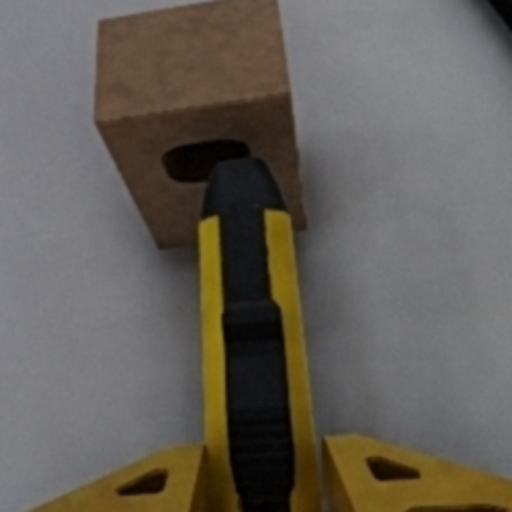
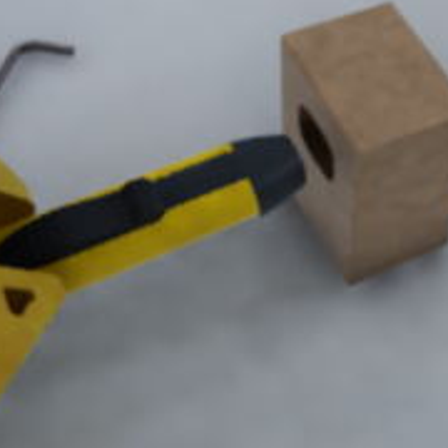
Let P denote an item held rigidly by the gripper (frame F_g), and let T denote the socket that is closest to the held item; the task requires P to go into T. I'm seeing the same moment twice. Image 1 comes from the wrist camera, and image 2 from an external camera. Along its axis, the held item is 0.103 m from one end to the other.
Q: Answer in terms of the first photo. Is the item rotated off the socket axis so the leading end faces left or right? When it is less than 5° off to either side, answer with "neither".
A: neither
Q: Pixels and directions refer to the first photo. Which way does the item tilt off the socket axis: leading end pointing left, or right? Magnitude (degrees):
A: Right, 1°
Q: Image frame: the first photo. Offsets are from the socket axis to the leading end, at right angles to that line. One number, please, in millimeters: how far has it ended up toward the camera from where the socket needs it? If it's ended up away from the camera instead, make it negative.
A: +6.5 mm
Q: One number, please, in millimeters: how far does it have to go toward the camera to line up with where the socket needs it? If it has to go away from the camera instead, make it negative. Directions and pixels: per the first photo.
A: -6.5 mm
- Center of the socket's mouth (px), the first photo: (207,162)
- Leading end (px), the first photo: (241,169)
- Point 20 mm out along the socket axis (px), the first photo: (213,262)
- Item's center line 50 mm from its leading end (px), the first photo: (264,495)
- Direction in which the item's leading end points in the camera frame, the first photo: [-0.05, -0.90, 0.43]
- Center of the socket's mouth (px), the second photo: (315,143)
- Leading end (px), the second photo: (297,158)
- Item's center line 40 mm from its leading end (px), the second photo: (77,246)
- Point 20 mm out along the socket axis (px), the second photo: (216,178)
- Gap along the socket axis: 6.7 mm
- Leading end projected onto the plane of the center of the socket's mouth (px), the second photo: (331,146)
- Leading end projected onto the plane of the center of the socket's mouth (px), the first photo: (238,136)
